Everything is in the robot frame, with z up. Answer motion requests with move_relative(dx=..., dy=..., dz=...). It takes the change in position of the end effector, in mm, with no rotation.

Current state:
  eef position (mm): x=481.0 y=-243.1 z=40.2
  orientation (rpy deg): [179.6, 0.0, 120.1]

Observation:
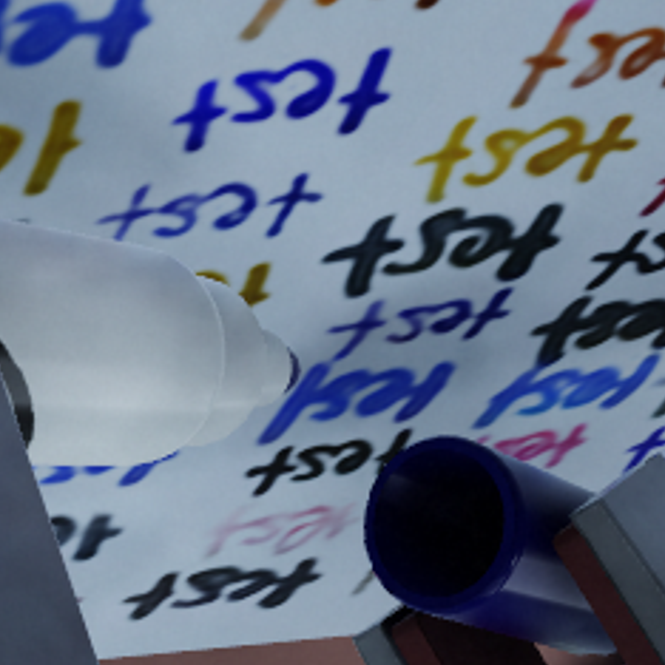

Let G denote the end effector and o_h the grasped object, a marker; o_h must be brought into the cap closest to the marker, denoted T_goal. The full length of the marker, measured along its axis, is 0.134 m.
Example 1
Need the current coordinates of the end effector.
x=481.0 y=-243.1 z=40.2
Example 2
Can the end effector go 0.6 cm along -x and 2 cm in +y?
move_relative(dx=-6.0, dy=20.0, dz=0.0)
